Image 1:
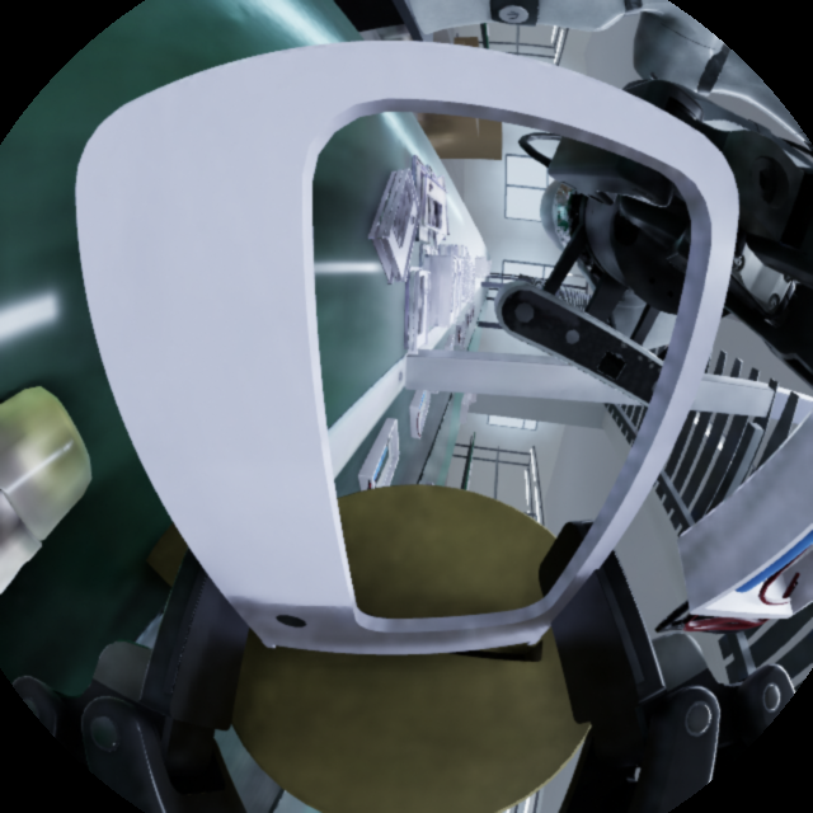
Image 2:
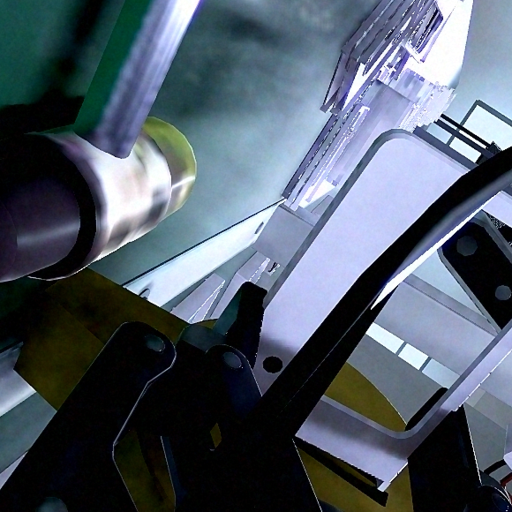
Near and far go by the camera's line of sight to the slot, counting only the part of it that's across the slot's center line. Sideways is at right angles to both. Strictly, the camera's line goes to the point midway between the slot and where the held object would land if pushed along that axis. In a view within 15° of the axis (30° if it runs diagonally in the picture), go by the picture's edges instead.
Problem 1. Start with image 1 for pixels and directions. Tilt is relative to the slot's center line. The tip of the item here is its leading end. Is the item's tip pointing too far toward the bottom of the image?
Yes
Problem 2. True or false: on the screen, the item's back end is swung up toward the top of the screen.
True
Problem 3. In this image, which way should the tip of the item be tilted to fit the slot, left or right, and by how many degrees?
Right, 3 degrees
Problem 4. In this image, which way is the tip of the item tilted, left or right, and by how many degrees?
Left, 3 degrees
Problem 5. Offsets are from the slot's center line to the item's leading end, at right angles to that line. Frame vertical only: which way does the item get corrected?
Toward the top
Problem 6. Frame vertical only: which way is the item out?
Toward the bottom
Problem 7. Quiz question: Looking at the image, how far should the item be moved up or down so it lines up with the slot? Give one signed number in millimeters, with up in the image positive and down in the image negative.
+4.4 mm
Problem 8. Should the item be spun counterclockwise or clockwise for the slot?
Clockwise
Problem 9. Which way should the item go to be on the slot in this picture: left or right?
right
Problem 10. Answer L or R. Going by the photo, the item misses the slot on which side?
L
